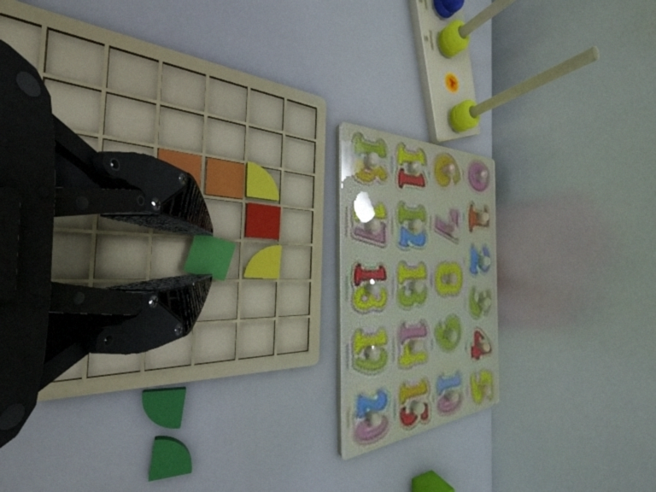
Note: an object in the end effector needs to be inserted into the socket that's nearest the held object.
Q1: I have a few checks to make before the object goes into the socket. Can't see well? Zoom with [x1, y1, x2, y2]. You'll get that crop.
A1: [160, 210, 280, 330]
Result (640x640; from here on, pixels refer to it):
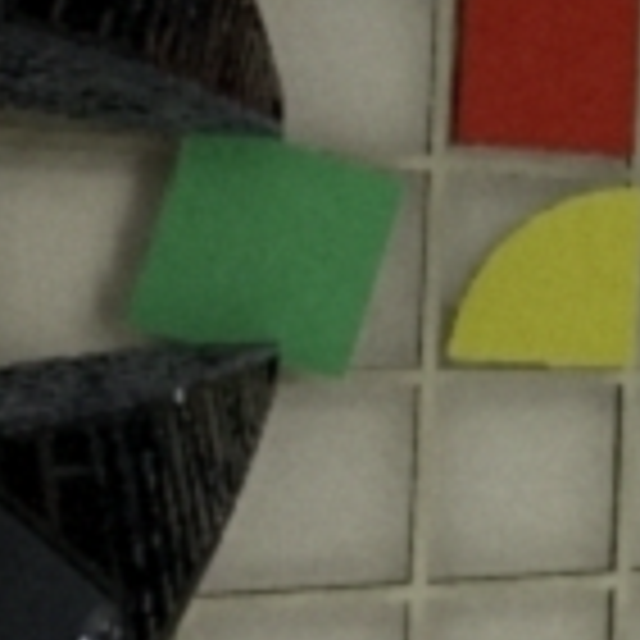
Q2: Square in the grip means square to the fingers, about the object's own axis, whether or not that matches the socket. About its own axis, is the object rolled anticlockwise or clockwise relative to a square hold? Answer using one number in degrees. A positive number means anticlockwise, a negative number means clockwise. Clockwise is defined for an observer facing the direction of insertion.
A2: -16
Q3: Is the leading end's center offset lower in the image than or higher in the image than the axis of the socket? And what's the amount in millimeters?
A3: 2 mm higher
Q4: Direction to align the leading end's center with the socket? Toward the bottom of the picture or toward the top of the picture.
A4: Down
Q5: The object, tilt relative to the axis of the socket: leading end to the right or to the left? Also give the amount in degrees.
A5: Can't tell exactly from this view: somewhere between 27 deg left and 2 deg right. I'd look again from closer, or from another side.
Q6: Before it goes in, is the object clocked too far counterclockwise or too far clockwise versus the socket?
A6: clockwise
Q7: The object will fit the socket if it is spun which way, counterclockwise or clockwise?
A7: counterclockwise
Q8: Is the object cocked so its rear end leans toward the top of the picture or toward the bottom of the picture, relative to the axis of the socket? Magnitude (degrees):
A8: Can't tell exactly from this view: probably between 19 deg up and 11 deg down. A closer look or another angle would help.
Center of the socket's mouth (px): (322, 266)
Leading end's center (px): (264, 249)
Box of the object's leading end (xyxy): [118, 116, 396, 377]
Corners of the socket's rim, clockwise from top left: (217, 157), (431, 169), (421, 370), (205, 369)
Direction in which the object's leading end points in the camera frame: [-0.55, 0.04, 0.83]
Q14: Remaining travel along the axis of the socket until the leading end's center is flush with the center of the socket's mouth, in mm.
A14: Can't tell exactly when looking along the axis: probably 4 to 28 mm. A side view would help.
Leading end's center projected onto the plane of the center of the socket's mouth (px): (253, 248)
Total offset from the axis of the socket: 9 mm
